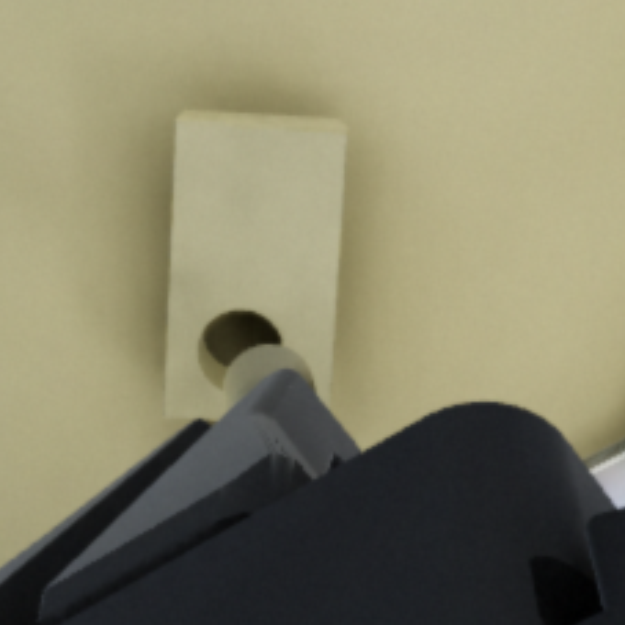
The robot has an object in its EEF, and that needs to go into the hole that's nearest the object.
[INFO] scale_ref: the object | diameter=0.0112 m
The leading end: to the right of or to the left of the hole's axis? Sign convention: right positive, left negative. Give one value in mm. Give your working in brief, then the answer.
Leading end at (268, 383), hole at (240, 352)
Gap along the axis ≈ 18.8 mm
Pushed straight in, it lands at (269, 352)
Its miss has a component of 28.5 px right
Scale that way ≈ 7.32 px/mm
Offset = 28.5 / 7.32 = 3.9 mm
Final answer: 3.9
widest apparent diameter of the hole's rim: 87 px
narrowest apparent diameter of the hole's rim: 84 px
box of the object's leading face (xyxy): [223, 343, 312, 423]
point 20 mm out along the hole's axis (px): (236, 385)
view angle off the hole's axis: 12°
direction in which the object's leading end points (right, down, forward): [-0.08, -0.44, 0.89]
